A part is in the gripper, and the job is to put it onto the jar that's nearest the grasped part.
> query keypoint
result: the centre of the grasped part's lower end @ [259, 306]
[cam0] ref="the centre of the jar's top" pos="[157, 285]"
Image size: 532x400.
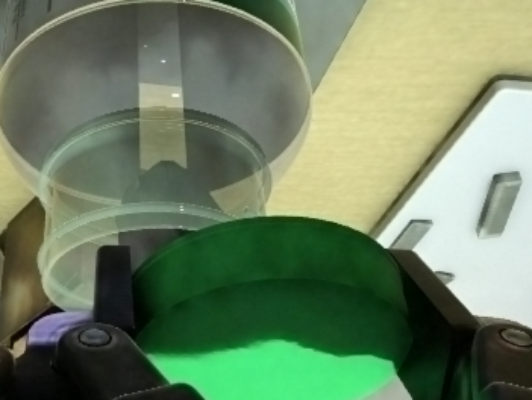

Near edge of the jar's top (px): [145, 226]
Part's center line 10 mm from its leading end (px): [265, 346]
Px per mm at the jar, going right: 4.4
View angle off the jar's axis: 63°
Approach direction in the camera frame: [-0.01, -0.84, 0.54]
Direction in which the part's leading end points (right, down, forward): [0.00, -0.74, 0.67]
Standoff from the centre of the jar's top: 6.7 mm
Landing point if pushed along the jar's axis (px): [256, 278]
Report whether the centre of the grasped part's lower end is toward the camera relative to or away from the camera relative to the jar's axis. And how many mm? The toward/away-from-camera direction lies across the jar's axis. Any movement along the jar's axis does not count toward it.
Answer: 0.8 mm toward
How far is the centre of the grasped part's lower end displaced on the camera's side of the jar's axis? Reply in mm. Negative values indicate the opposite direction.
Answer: 0.8
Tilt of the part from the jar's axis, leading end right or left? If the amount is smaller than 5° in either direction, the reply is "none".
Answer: none
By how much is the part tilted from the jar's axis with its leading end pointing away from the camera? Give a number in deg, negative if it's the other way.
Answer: 9
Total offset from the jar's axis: 22.0 mm
